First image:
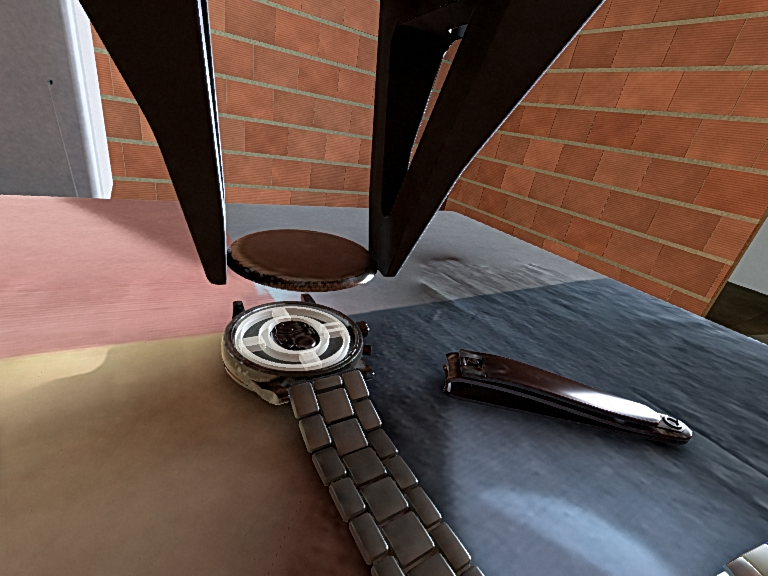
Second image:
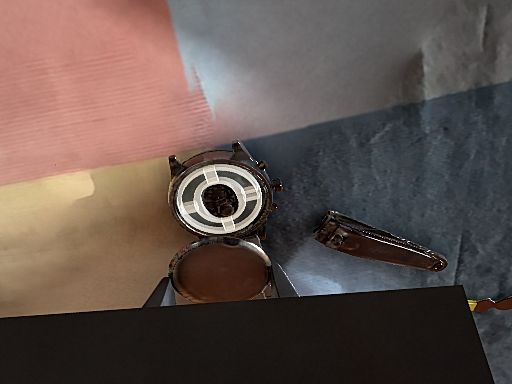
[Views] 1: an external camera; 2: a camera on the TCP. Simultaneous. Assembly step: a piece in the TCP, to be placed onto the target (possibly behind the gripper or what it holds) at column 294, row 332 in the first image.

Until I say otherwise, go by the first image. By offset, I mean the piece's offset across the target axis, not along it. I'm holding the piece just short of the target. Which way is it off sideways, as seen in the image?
Right.
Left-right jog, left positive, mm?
1.1 mm
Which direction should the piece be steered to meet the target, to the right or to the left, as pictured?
It should be steered to the left.
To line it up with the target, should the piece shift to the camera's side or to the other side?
the other side
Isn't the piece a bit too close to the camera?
Yes
